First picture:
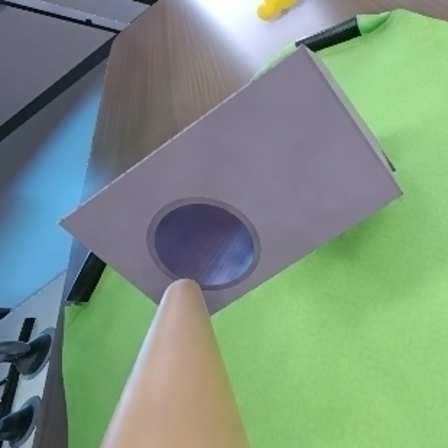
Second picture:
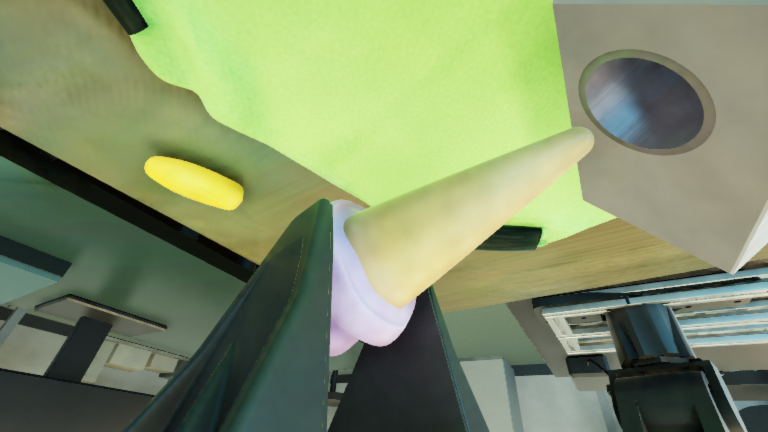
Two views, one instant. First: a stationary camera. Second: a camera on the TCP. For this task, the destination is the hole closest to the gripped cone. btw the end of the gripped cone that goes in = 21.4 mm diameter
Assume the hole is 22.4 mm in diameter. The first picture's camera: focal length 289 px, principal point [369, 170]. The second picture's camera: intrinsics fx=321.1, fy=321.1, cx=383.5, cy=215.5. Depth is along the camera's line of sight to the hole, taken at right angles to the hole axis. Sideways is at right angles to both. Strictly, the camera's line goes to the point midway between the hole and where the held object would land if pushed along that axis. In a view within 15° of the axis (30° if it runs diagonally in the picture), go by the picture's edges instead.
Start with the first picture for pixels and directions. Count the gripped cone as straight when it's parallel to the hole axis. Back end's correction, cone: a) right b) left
b
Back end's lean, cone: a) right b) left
a
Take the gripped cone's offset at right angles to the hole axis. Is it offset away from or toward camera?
Away
